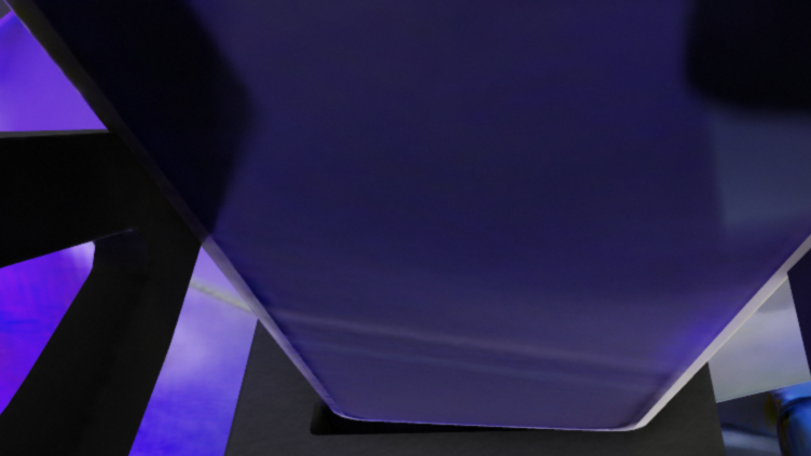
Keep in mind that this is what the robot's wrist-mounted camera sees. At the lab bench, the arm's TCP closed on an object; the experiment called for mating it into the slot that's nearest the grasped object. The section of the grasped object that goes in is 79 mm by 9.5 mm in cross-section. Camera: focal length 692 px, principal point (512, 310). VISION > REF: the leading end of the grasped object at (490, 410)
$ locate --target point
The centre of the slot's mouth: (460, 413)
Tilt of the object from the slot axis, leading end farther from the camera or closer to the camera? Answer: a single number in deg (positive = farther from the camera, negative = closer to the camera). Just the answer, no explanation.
13
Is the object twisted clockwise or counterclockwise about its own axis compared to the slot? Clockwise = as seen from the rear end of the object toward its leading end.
Clockwise
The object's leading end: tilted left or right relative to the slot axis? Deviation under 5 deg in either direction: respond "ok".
ok
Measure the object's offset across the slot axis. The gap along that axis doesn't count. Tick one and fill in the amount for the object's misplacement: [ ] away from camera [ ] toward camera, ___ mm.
Toward camera, 2.3 mm
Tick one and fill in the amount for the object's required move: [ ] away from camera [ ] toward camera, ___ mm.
Away from camera, 2.3 mm
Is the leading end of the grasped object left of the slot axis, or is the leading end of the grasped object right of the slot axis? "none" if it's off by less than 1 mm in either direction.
Right
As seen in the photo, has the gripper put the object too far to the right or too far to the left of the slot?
It has put it too far to the right.
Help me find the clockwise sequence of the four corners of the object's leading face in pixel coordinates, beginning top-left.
(358, 387), (621, 398), (622, 433), (354, 421)
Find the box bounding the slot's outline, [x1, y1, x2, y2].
[308, 392, 612, 435]
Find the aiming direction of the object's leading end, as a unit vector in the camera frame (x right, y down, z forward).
[-0.05, 0.38, 0.92]
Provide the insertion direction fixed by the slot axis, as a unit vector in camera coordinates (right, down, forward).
[0.04, 0.57, 0.82]
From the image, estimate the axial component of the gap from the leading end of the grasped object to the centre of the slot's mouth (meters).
0.0035 m
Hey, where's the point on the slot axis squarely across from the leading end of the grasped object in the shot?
(459, 407)
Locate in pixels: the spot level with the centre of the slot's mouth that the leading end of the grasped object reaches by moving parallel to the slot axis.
(491, 416)
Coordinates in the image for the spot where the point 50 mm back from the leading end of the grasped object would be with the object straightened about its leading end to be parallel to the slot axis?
(475, 298)
